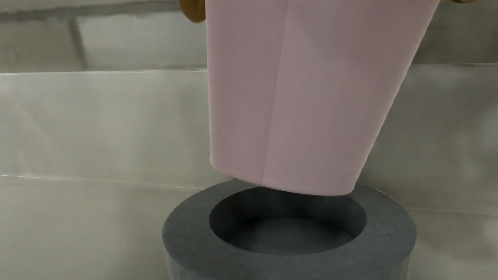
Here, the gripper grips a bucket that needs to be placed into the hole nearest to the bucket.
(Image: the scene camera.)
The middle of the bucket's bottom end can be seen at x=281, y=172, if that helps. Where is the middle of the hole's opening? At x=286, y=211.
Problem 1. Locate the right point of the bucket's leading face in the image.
x=351, y=186

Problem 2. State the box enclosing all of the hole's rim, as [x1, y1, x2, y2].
[209, 184, 366, 255]

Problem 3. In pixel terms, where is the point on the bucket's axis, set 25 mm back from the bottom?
x=292, y=121

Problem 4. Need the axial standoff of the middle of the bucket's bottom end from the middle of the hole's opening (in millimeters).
20.0

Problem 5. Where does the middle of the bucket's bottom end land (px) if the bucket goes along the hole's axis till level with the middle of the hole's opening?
x=282, y=209

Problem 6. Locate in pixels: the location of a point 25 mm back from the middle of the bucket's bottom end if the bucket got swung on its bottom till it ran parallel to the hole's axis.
x=281, y=121

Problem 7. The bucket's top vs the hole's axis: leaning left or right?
Right

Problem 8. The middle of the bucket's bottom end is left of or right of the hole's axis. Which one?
Left

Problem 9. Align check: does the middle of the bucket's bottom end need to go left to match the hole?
No

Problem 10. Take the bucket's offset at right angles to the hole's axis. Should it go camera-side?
Yes.

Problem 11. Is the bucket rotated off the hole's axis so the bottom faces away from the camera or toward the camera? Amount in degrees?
8 degrees toward

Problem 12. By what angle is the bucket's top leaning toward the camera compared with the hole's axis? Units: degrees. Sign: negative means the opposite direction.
-8
